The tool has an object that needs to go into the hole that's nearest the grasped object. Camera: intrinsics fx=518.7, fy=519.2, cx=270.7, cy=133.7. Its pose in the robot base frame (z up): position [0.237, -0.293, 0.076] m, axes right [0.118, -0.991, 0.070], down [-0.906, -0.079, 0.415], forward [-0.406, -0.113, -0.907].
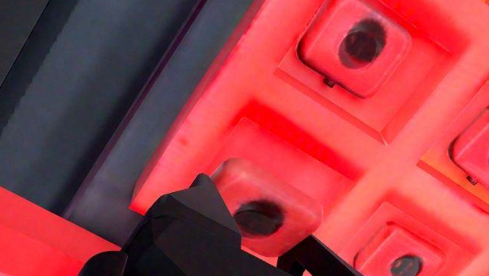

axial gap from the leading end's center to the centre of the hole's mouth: 39.3 mm
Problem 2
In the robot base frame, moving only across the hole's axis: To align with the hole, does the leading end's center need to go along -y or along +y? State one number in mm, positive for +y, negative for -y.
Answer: -10.2
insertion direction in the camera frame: [-0.07, -0.42, 0.91]
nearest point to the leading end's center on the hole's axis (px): [278, 244]
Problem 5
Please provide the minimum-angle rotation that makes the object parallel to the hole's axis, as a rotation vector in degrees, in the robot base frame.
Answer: [10, 18, 0]
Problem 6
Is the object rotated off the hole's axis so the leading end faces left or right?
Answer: right
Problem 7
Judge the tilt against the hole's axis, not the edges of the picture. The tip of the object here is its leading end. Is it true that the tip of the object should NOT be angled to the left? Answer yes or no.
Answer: no
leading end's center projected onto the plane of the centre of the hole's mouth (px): [252, 153]
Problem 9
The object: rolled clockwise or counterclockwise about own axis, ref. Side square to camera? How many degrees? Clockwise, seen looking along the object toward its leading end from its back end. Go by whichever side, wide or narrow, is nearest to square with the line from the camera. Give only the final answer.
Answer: clockwise, 26°
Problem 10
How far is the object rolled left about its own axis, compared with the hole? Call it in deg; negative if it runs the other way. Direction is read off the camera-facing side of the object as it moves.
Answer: -1
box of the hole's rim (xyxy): [183, 114, 357, 257]
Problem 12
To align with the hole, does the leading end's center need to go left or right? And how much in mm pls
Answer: right, 6.2 mm
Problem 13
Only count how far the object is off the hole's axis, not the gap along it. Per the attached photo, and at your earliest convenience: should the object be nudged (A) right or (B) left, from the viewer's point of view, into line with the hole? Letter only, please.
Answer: A
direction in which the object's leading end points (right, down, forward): [0.14, -0.66, 0.74]
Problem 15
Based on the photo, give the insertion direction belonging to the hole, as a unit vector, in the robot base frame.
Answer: [0.00, 0.00, -1.00]
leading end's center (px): [257, 202]
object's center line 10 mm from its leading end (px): [252, 224]
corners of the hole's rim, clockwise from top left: [243, 114], [357, 183], [295, 257], [183, 198]
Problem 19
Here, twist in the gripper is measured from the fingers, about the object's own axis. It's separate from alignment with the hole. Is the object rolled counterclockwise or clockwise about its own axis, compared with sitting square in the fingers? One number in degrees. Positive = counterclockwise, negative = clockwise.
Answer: -1
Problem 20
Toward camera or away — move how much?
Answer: 19.7 mm away from the camera.
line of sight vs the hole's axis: 31°
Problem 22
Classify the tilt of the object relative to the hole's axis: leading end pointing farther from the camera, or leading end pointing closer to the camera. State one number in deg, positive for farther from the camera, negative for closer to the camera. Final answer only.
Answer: -16
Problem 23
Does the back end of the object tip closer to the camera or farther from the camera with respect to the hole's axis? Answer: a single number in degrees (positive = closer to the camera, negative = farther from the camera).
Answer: -16
